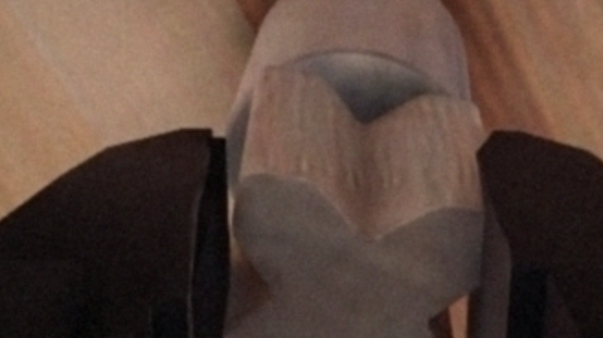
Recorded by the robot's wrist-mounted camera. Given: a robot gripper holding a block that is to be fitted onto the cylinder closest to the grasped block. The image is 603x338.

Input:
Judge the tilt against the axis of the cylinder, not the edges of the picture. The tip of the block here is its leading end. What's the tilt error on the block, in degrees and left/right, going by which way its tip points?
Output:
3° left

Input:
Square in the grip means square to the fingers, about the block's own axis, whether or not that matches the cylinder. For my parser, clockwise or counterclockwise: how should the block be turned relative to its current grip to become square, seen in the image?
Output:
counterclockwise

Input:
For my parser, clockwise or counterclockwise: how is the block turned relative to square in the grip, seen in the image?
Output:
clockwise

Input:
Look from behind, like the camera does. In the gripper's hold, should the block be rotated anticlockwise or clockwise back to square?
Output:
It should be rotated anticlockwise by 10 degrees.
